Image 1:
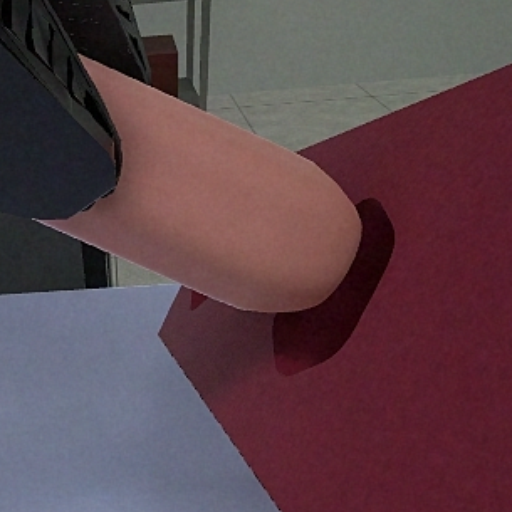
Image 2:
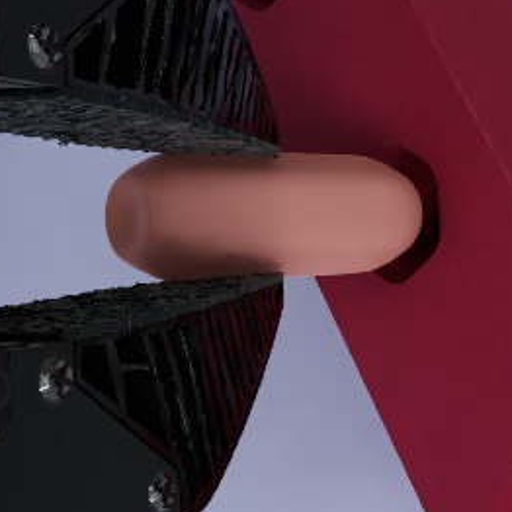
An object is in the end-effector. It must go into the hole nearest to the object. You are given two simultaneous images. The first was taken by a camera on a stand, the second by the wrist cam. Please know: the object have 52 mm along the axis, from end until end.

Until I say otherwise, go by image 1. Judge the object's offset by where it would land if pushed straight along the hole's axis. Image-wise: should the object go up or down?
Down
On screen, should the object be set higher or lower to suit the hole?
lower
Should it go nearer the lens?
No
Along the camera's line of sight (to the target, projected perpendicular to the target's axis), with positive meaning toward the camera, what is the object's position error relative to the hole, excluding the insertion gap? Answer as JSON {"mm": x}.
{"mm": 1.9}
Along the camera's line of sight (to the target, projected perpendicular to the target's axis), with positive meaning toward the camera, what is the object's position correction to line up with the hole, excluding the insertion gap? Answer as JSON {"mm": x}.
{"mm": -1.9}
